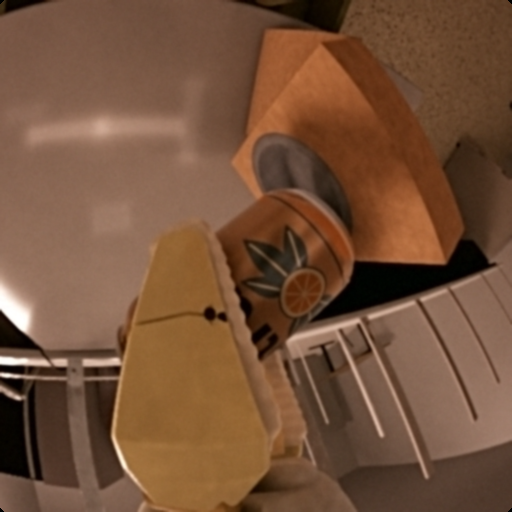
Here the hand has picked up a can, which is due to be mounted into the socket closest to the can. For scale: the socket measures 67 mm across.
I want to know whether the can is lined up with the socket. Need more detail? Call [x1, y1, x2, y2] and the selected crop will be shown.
[200, 100, 460, 360]
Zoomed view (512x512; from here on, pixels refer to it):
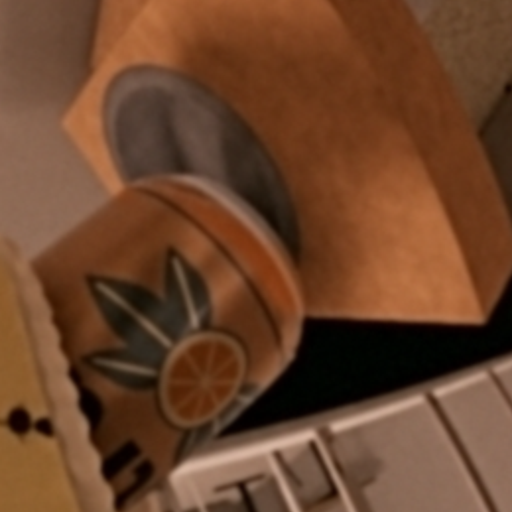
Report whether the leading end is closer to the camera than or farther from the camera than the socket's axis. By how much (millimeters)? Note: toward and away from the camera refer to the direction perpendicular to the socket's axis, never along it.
Closer, 5.5 mm
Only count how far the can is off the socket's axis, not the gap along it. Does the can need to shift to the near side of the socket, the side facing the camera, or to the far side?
far
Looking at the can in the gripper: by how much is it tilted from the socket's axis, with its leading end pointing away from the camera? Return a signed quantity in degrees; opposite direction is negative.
-4
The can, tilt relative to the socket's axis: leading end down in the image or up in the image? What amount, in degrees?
Up, 1°
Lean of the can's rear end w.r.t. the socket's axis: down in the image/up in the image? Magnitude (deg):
Down, 1°
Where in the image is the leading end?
(233, 253)
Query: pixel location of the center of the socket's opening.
(189, 189)
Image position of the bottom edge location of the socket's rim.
(259, 278)
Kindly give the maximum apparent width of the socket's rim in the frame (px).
227 px
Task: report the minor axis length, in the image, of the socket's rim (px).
115 px
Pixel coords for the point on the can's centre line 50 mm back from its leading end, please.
(95, 370)
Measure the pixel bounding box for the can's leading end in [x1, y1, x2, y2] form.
[168, 172, 306, 327]
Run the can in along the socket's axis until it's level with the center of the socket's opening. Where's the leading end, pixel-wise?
(244, 244)
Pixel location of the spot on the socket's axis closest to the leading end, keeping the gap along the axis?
(177, 198)
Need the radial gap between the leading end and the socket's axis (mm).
23.0 mm
